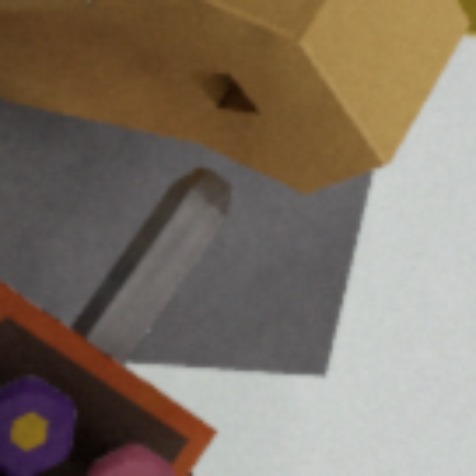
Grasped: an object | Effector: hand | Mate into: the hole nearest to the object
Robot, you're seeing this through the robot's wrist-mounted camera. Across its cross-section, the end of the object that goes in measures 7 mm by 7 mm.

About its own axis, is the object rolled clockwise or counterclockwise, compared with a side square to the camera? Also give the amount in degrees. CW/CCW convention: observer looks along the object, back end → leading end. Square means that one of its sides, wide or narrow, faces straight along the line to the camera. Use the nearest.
Hard to tell from this view: somewhere between 49.0 deg clockwise and 17.0 deg clockwise. A closer look or another angle would help.

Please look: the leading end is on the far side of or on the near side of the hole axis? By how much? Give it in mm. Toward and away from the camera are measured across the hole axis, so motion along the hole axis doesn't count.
1.9 mm to the far side

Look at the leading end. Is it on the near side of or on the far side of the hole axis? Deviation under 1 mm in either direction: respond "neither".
Far side

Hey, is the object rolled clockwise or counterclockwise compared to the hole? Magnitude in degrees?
Unclear from this view: somewhere between 0.0 deg and 32.0 deg counterclockwise. I'd look again from closer, or from another side.

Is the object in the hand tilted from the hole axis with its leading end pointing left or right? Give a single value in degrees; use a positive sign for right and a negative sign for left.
2.8

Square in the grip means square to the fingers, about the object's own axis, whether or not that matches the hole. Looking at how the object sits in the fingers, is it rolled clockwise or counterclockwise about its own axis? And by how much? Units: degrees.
Can't tell exactly from this view: somewhere between 11.0 deg clockwise and 21.0 deg counterclockwise. I'd look again from closer, or from another side.

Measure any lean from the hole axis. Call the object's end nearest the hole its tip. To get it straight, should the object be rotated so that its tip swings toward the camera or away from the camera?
Away from the camera

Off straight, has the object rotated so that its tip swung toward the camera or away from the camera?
Toward the camera

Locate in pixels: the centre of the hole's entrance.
(223, 91)

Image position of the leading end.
(216, 176)

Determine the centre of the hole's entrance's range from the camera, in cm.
15.8 cm

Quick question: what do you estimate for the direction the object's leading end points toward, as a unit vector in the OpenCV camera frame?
[0.57, -0.82, 0.12]

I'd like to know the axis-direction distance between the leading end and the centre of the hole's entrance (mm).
10.2

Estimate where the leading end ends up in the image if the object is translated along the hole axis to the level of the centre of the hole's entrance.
(253, 117)

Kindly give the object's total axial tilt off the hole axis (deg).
10.1
